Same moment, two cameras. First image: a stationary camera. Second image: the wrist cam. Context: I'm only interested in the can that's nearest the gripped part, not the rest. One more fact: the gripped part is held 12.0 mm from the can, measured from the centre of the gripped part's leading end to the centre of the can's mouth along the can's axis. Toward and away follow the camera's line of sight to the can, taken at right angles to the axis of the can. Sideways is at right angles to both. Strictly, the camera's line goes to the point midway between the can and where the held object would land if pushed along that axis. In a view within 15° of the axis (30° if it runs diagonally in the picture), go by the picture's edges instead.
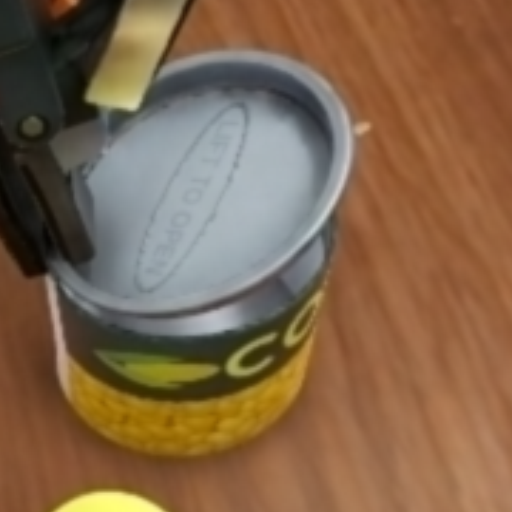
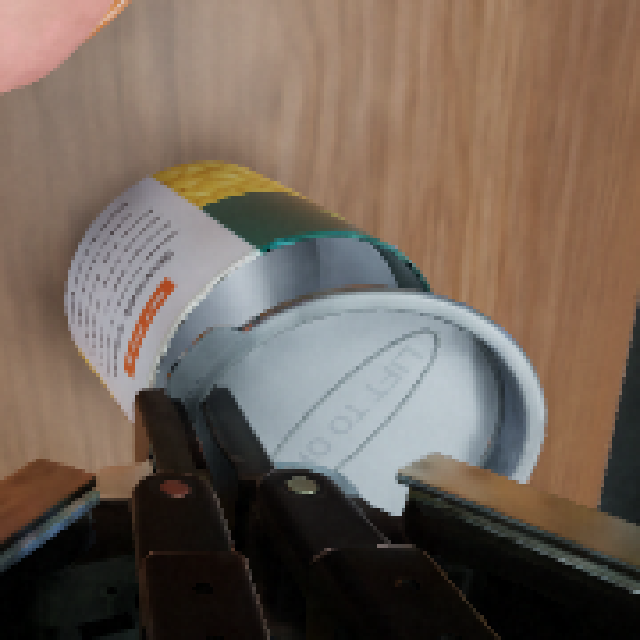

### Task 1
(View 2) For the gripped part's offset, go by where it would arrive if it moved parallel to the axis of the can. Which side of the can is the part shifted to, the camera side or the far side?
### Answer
The far side, 3.2 mm.
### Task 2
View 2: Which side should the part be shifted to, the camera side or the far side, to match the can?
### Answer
The camera side, 3.2 mm.
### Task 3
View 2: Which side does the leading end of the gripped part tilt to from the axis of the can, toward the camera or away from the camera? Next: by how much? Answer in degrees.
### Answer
Away, 11 deg
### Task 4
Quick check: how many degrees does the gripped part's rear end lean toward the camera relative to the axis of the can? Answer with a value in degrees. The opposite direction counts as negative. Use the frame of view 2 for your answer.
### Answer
11
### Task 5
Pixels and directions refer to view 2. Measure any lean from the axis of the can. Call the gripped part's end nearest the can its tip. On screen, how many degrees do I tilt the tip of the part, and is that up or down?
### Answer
15°, down
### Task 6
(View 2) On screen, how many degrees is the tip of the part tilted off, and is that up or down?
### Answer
15°, up
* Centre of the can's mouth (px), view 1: [183, 227]
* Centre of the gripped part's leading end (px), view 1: [194, 201]
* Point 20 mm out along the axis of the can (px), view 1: [185, 169]
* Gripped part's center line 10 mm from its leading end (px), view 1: [181, 176]
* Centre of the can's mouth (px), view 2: [299, 384]
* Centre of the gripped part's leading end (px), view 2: [338, 424]
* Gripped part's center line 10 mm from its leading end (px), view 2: [351, 455]
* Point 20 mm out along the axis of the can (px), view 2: [355, 434]
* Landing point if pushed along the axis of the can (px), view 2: [305, 395]
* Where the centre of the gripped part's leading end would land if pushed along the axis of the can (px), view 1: [192, 236]
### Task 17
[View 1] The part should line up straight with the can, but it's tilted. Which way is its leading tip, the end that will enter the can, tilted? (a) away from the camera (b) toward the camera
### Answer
a
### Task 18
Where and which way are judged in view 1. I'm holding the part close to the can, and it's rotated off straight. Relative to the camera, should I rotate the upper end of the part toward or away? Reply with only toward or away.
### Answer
away
